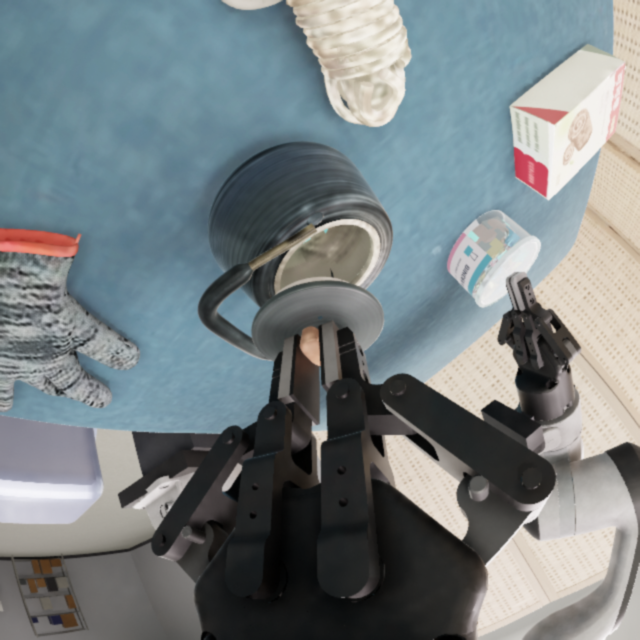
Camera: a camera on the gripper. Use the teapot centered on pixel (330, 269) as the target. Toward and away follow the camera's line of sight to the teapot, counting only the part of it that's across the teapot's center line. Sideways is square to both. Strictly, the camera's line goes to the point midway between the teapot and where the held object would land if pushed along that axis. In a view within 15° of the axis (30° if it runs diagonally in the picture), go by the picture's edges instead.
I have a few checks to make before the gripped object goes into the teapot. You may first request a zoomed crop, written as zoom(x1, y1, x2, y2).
zoom(170, 140, 400, 370)
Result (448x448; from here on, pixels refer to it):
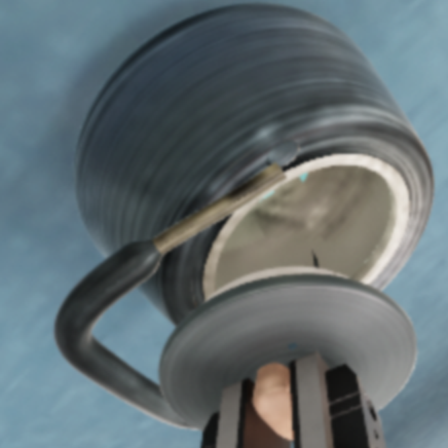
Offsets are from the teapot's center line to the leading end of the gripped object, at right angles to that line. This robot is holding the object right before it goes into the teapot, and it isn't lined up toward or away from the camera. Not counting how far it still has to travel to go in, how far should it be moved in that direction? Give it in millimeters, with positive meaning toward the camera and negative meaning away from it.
+3 mm
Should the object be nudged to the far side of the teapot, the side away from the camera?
No
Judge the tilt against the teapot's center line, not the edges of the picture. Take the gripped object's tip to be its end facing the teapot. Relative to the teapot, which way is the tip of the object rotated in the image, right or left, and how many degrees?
Right, 16 degrees
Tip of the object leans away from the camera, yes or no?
Yes
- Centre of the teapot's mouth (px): [312, 253]
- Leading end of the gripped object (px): [283, 336]
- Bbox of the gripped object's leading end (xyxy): [186, 265, 378, 393]
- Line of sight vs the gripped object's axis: 50°
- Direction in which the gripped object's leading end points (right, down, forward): [-0.14, -0.77, 0.62]
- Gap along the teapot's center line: 14 mm
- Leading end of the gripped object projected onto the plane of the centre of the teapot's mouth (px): [259, 298]
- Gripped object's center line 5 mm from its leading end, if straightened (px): [293, 351]
